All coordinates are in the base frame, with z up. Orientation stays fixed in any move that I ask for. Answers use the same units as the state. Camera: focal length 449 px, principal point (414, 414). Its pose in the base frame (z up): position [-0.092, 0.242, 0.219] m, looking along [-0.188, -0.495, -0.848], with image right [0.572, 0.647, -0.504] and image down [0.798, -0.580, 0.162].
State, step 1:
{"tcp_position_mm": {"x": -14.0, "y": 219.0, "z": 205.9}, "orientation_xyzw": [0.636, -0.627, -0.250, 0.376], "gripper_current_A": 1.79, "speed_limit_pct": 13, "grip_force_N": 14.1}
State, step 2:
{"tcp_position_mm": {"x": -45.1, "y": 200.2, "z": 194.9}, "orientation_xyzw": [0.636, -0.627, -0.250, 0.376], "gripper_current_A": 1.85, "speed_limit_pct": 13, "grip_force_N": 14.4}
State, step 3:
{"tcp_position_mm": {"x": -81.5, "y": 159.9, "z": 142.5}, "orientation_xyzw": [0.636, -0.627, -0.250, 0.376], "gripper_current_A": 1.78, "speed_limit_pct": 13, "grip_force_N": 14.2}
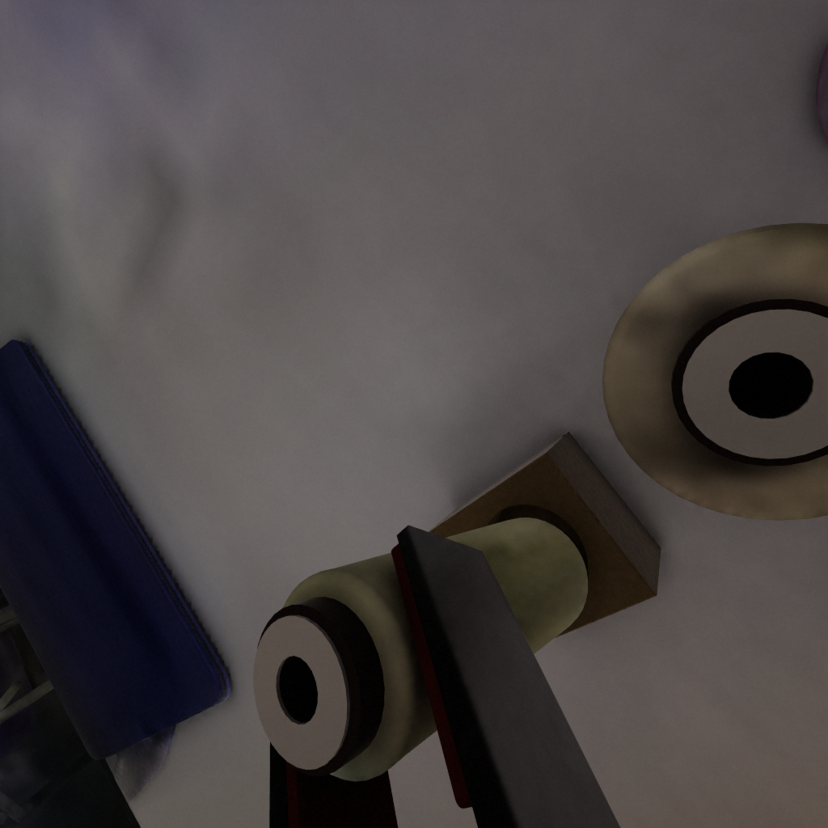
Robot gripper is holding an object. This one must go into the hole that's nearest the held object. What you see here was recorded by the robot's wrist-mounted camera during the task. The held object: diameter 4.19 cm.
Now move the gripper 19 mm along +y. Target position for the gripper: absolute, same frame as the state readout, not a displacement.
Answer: {"x": -81.5, "y": 178.9, "z": 142.5}
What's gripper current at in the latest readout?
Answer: 1.78 A
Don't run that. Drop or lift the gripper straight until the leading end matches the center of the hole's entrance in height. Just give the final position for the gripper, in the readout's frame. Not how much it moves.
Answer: {"x": -81.5, "y": 159.9, "z": 129.3}
